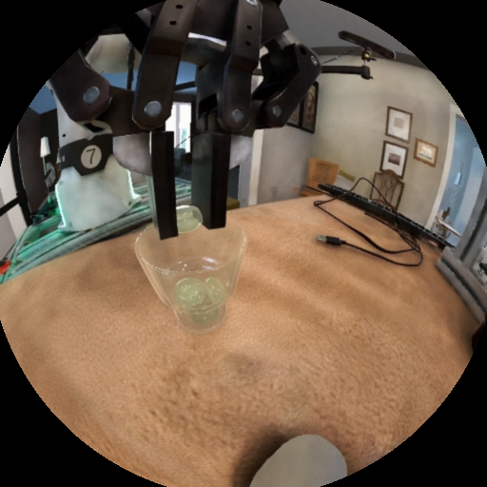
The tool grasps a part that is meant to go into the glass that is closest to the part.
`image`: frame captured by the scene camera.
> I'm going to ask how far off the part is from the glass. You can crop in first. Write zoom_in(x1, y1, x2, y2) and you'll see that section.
zoom_in(110, 130, 350, 370)
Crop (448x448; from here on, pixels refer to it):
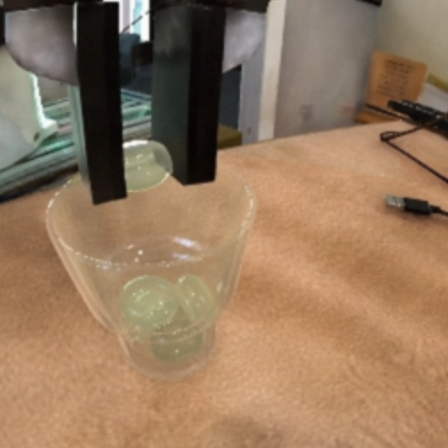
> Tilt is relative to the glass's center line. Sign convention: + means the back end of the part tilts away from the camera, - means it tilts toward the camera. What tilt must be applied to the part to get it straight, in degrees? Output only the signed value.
-4
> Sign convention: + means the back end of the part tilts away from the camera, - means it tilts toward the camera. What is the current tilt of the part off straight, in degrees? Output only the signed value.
+4
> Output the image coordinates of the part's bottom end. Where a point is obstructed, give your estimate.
(139, 178)
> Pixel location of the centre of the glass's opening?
(149, 195)
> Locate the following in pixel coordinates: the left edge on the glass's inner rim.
(53, 206)
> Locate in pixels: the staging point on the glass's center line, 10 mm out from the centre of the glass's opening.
(146, 157)
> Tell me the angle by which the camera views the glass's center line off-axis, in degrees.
60
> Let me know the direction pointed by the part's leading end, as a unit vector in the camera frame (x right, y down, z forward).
[-0.02, 0.87, 0.50]
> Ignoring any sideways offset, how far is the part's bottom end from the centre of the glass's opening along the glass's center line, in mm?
4.1 mm
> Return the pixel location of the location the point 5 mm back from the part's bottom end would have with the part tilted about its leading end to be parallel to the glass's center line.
(137, 159)
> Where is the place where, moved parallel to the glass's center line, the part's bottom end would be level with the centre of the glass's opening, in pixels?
(140, 194)
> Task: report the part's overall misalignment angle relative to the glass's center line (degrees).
4
